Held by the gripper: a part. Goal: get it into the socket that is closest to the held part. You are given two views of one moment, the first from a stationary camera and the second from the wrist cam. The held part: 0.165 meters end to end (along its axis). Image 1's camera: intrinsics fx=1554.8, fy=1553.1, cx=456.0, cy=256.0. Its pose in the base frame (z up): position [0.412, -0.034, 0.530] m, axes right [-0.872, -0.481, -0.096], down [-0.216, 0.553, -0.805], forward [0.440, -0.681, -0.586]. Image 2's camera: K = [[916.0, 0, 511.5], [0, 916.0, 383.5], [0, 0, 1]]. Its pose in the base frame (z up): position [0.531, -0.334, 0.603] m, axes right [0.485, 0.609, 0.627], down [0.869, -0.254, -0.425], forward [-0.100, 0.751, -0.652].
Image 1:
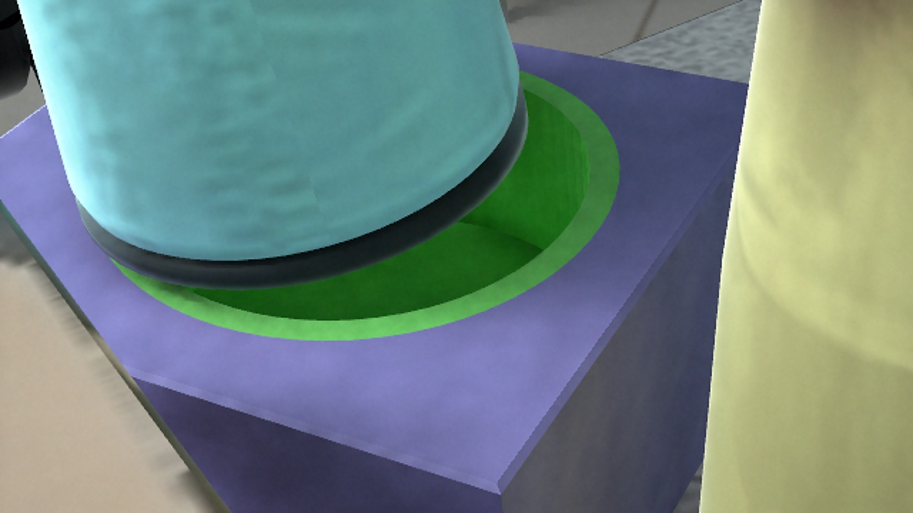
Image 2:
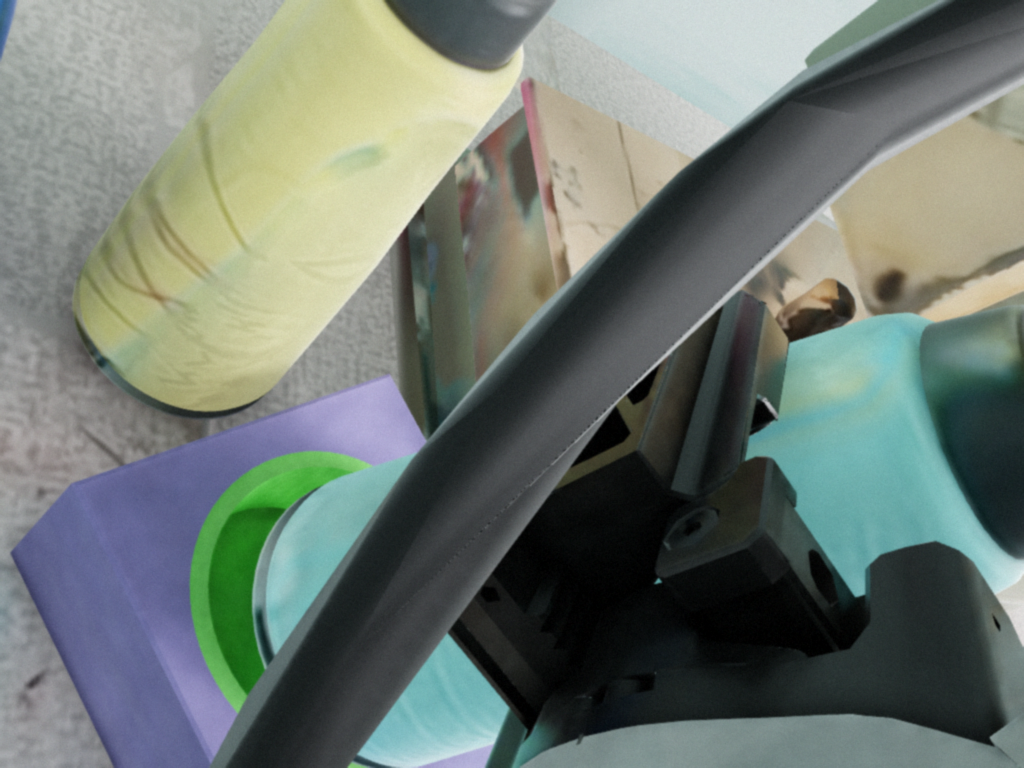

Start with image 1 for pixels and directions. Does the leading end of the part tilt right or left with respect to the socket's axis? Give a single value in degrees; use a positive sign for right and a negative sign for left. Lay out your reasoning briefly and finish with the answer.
Leading end at (297, 156)
20 mm back along its center line: (261, 43)
If it were straight, that would be at (276, 42)
The difference has a component of 14.6 px left
At about 6.81 px/mm, that's 14.6 / 6.81 = 2.1 mm
Its rear end leans asin(2.1 / 20) = 6° that way, so its leading end points right
Answer: 6
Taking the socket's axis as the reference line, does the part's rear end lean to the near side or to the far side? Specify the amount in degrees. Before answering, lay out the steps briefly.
Leading end at (297, 156)
20 mm back along its center line: (261, 43)
If it were straight, that would be at (276, 42)
The difference has a component of 2.4 px to the far side
At about 3.13 px/mm, that's 2.4 / 3.13 = 0.8 mm
Its rear end leans asin(0.8 / 20) = 2° that way, so its leading end points to the near side
Answer: Far side, 2°
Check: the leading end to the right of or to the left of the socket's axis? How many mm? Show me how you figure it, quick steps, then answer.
Leading end at (297, 156), socket at (349, 177)
Gap along the axis ≈ 4.1 mm
Pushed straight in, it lands at (301, 178)
Its miss has a component of 47.2 px left
Scale that way ≈ 6.42 px/mm
Offset = 47.2 / 6.42 = 7.4 mm
Answer: Left, 7.4 mm
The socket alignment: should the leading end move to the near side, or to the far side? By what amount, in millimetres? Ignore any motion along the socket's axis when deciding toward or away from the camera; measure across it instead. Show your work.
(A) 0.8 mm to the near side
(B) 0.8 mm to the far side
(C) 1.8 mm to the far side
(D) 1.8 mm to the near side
Image 1: leading end at (297, 156), socket at (349, 177)
Image 2: leading end at (376, 618), socket at (346, 603)
Let g be the gap along the axis, d the offset away from image 1's camera, and s the offset to the right in image 1
s ≈ -7.3 mm
In image 1 it looks 4.4 mm out along the axis: 0.84 g + 0.54 d + 0.01 s = 4.4
In image 2 it looks 5.1 mm out along the axis: 0.56 g - 0.64 d - 0.54 s = 5.1
Solving: g = 4.2 mm, d = 1.8 mm
Answer: D
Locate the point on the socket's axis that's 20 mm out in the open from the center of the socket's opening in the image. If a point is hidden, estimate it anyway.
(331, 64)
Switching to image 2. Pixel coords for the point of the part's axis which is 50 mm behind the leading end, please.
(513, 578)
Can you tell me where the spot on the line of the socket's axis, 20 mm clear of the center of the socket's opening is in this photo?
(388, 581)
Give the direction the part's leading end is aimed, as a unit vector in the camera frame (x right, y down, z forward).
[-0.70, 0.34, 0.63]
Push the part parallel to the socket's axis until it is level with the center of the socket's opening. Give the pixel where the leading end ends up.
(367, 622)
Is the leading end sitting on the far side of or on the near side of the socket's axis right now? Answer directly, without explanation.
Far side
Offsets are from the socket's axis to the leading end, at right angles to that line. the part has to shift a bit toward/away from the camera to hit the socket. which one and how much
toward, 3.5 mm
